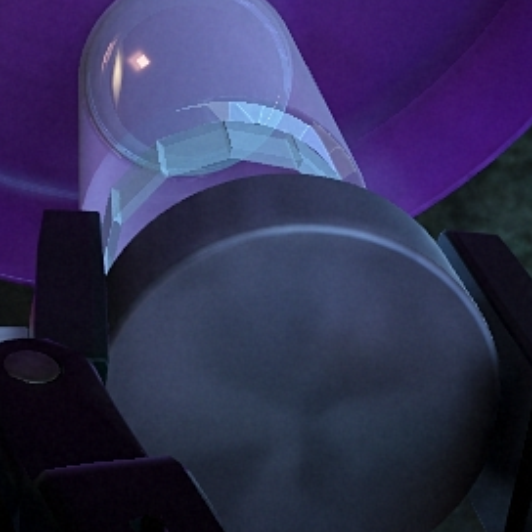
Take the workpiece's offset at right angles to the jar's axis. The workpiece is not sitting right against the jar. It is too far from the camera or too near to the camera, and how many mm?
Too near to the camera, by 6.2 mm.

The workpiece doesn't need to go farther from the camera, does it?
Yes, it does.

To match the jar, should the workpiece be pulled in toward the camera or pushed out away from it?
Pushed out

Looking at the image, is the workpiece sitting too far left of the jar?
No

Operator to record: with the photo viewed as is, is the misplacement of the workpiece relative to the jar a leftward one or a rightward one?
Rightward
